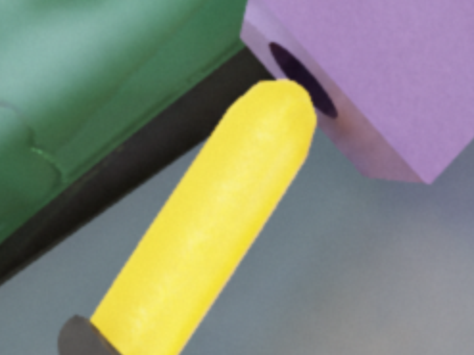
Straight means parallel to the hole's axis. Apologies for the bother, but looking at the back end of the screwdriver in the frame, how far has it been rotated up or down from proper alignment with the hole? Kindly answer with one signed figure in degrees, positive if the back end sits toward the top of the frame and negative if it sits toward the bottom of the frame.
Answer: -12.7°
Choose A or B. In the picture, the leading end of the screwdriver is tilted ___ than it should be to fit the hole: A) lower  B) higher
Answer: B
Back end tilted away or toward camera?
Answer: toward
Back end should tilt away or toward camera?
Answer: away
